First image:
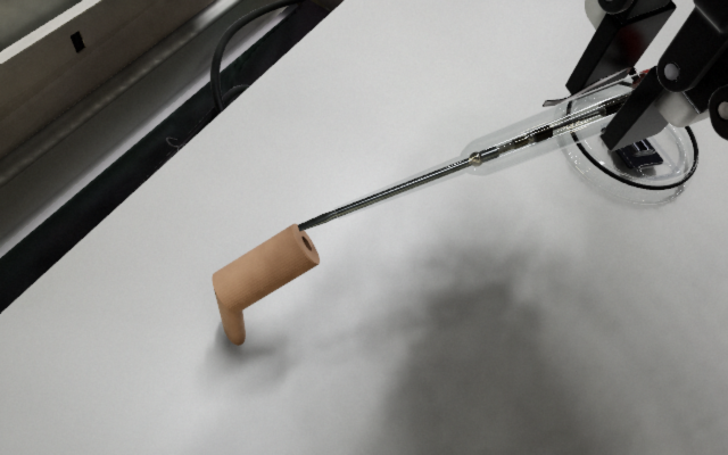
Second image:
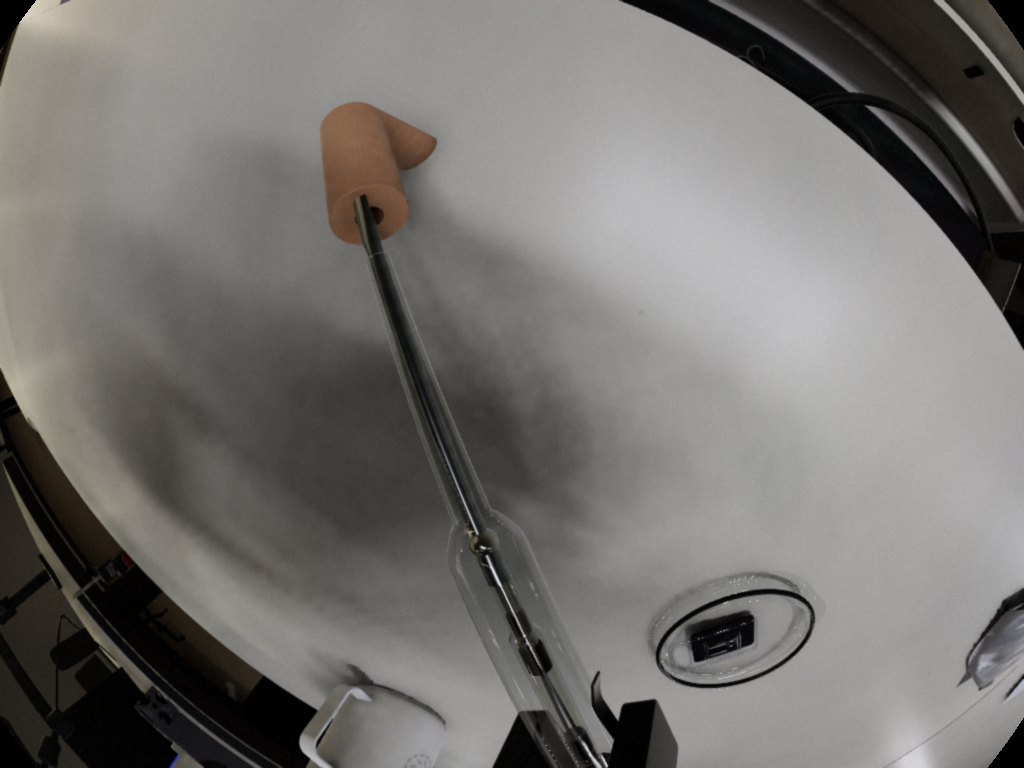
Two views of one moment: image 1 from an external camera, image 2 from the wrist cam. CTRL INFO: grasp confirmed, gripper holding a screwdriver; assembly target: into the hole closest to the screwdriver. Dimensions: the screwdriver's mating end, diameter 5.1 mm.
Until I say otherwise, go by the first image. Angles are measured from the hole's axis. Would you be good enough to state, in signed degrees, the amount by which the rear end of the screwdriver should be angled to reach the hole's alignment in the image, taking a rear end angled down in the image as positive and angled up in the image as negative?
-10°
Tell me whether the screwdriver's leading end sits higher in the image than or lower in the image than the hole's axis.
Higher
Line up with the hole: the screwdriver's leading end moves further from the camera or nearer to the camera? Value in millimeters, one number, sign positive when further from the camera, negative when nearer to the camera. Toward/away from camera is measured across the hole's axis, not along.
+4.8
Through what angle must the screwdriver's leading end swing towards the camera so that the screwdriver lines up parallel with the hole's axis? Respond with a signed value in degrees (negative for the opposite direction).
-11
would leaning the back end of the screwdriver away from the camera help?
no
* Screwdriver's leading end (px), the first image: (298, 228)
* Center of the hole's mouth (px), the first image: (306, 243)
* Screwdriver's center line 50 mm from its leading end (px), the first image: (434, 175)
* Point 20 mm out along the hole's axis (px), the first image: (355, 214)
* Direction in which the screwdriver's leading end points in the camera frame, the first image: [-0.93, 0.37, -0.06]
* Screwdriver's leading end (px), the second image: (358, 197)
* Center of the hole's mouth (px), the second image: (369, 217)
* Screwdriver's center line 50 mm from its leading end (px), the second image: (448, 457)
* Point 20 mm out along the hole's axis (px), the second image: (387, 294)
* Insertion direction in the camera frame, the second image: [-0.34, -0.89, 0.30]
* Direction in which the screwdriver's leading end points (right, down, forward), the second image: [-0.36, -0.93, 0.05]
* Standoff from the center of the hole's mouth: 1.5 mm
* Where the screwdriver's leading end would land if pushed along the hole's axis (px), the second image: (357, 192)
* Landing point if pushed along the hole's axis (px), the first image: (294, 230)
